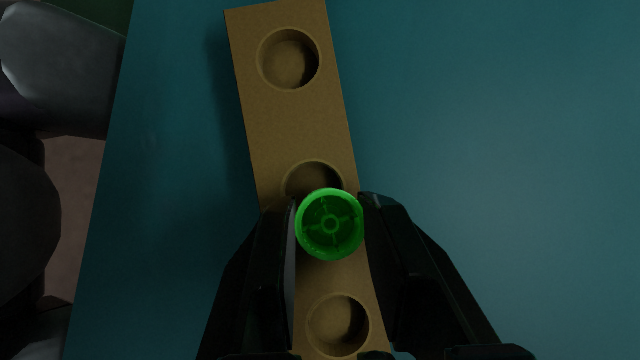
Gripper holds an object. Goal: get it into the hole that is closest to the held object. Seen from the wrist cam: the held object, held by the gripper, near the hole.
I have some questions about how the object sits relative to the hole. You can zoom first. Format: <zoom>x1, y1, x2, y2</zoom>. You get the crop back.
<zoom>220, 120, 390, 290</zoom>
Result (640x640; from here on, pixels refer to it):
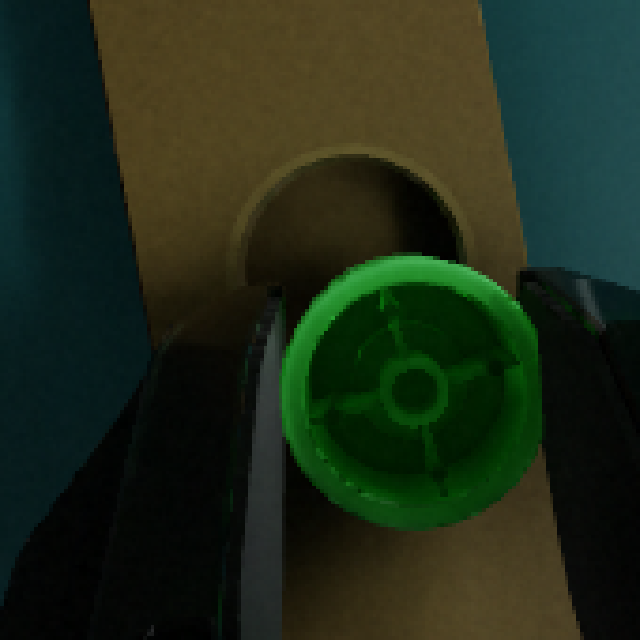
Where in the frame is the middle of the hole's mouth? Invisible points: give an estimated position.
(352, 270)
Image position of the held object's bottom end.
(406, 371)
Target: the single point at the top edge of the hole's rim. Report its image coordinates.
(352, 154)
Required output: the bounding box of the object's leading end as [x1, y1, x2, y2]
[289, 254, 522, 489]
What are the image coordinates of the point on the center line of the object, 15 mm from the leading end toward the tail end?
(415, 392)
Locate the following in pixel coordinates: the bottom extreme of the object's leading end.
(406, 489)
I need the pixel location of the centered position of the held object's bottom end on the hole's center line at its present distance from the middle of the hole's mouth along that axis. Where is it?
(351, 271)
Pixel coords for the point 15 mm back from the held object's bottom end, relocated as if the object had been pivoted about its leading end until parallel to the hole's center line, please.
(413, 391)
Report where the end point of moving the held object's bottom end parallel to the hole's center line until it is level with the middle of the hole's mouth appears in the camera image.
(404, 366)
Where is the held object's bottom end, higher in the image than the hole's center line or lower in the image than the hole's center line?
Lower
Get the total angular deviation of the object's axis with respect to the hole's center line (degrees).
1°
